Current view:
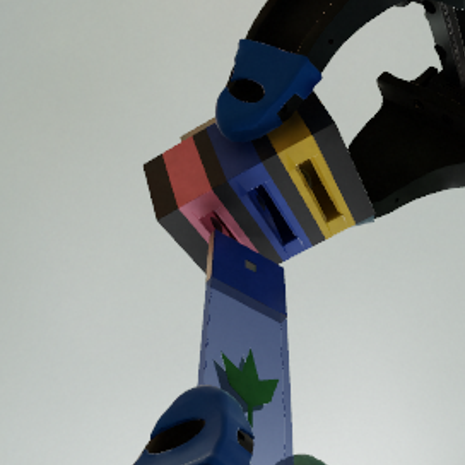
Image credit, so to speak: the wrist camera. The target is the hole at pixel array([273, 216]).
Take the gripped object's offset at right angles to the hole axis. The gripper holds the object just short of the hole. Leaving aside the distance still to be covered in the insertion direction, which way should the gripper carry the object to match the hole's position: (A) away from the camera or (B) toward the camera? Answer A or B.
B

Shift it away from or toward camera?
Toward

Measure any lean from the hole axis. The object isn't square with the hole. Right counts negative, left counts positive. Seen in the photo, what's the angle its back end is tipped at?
12°

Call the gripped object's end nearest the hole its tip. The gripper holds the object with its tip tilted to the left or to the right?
The tip is tilted to the right.

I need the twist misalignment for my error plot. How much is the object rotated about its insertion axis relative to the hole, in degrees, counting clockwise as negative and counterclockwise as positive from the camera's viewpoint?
29°

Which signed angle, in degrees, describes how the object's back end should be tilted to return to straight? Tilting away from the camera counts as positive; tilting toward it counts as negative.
+14°

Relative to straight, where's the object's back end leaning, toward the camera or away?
It's leaning toward the camera.

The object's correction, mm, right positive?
11.5 mm

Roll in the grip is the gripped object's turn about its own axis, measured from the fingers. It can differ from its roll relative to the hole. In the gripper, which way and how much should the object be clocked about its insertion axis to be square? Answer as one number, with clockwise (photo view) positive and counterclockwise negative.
14°

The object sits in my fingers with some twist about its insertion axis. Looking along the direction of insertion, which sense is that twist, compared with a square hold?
Counterclockwise
